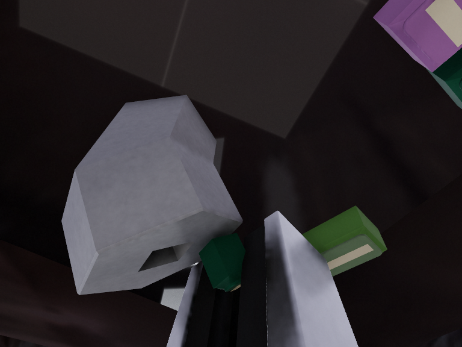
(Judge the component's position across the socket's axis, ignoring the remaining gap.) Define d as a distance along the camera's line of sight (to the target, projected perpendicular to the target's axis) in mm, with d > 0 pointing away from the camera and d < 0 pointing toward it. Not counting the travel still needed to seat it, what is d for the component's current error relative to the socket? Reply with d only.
4.0
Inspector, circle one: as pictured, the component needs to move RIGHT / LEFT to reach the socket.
Left
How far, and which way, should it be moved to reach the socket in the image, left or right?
12.6 mm left
